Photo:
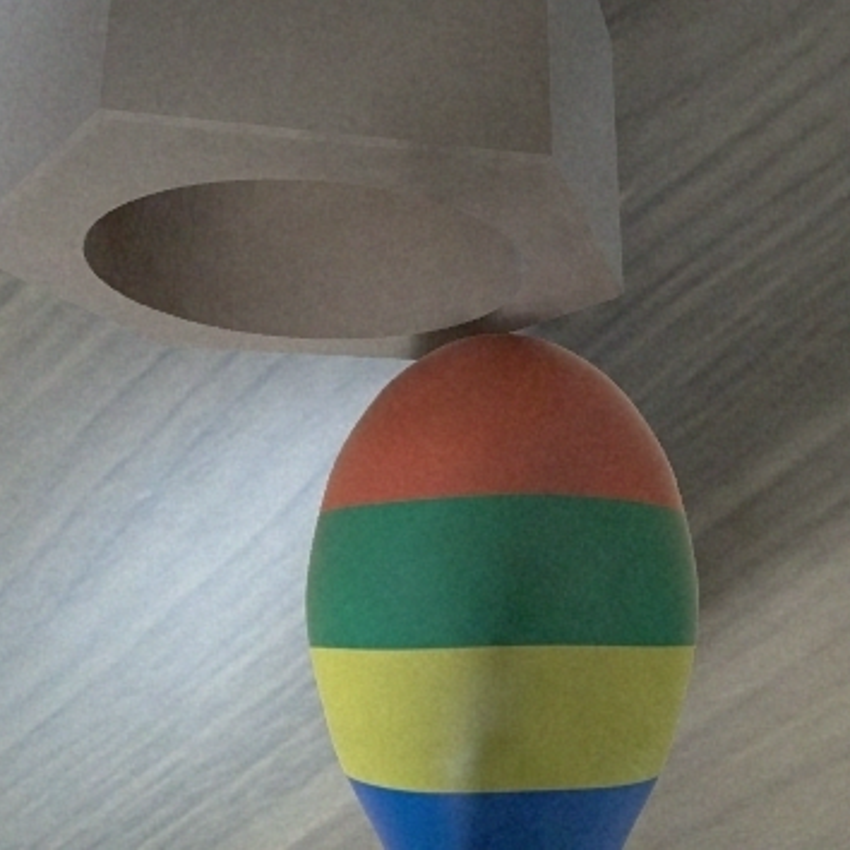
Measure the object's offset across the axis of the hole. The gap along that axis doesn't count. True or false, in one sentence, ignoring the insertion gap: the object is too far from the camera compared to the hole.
True, it is too far from the camera.
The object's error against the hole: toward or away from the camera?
Away
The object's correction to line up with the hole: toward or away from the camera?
Toward
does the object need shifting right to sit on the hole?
no
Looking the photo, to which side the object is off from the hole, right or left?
Right
